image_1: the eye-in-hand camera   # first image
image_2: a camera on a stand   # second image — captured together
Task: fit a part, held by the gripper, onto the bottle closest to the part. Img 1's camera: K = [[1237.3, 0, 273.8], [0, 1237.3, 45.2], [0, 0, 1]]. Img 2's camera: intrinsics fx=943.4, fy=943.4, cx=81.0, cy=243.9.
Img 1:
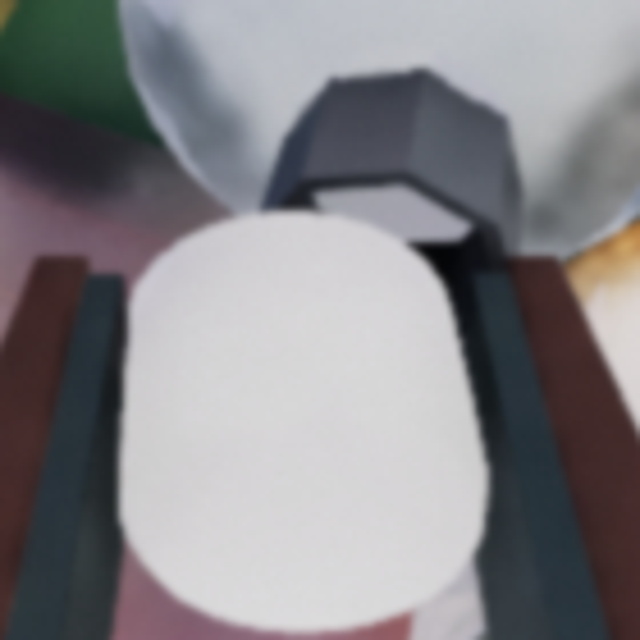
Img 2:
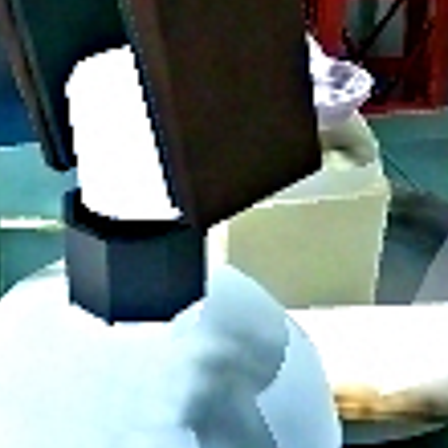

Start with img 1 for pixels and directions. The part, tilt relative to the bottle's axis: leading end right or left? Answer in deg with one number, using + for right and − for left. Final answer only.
-12
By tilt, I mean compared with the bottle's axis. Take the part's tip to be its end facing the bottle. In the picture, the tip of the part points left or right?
left
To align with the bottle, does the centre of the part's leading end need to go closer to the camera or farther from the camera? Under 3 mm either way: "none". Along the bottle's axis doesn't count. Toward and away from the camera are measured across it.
Closer
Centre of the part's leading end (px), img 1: (289, 334)
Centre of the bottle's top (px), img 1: (380, 273)
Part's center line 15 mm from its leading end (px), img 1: (293, 484)
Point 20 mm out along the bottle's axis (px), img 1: (343, 462)
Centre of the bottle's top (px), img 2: (134, 204)
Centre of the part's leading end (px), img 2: (176, 184)
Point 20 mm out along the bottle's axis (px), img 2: (131, 83)
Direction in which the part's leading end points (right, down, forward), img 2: [0.16, 0.92, 0.36]
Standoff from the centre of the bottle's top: 5.7 mm
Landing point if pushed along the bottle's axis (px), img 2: (176, 217)
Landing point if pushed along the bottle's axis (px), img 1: (301, 287)
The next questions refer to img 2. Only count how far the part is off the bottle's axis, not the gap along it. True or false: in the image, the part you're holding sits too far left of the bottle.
False
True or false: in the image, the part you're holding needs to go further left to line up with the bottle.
True
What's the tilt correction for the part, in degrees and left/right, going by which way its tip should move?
7° left
